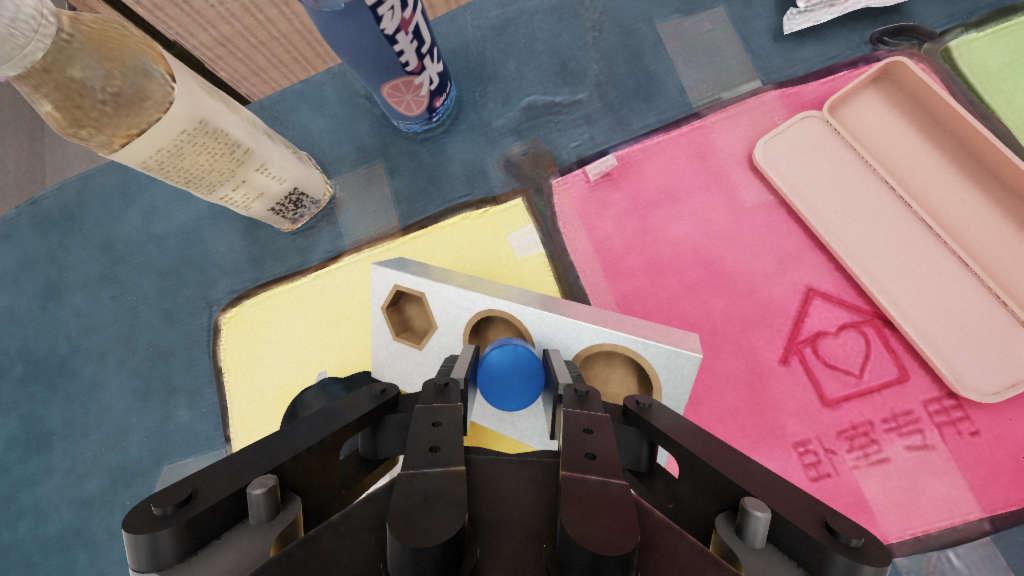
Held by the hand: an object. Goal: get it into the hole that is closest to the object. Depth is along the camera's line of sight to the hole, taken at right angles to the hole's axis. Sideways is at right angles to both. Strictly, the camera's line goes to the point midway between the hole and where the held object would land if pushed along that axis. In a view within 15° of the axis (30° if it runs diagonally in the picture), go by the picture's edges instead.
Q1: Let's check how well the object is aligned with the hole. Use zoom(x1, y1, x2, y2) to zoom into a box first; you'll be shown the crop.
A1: zoom(430, 270, 610, 450)
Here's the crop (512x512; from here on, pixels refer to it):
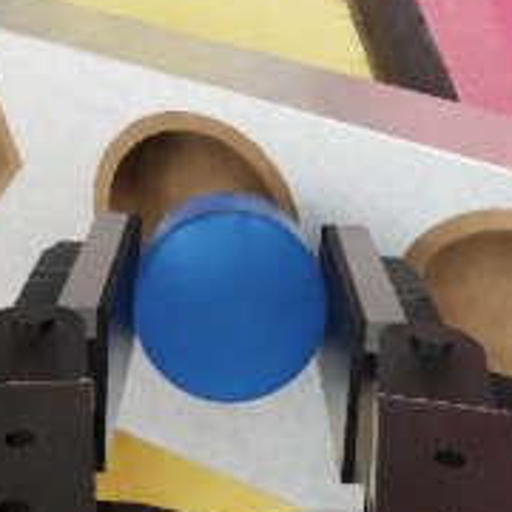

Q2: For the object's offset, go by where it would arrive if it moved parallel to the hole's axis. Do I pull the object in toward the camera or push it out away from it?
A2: Push it out away from the camera, 3.7 mm.

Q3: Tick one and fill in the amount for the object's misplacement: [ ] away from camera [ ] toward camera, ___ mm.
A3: Toward camera, 3.7 mm

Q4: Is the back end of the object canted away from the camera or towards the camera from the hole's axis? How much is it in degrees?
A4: towards, 28 degrees

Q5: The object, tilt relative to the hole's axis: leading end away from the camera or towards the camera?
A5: away

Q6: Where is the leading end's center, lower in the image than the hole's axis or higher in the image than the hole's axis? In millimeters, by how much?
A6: lower, 11.4 mm

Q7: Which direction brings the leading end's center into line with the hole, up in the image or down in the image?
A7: up

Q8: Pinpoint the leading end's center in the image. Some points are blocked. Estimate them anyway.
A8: (228, 281)

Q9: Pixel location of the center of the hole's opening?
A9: (192, 222)

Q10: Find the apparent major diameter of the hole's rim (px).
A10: 195 px

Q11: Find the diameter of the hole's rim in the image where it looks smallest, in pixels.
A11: 157 px

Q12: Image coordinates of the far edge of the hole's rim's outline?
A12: (138, 276)

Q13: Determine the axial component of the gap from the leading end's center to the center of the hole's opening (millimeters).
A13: 9.0 mm

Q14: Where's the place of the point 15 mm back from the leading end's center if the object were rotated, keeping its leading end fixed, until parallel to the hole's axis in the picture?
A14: (187, 325)

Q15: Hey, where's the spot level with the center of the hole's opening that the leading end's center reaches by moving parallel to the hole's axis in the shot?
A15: (249, 258)
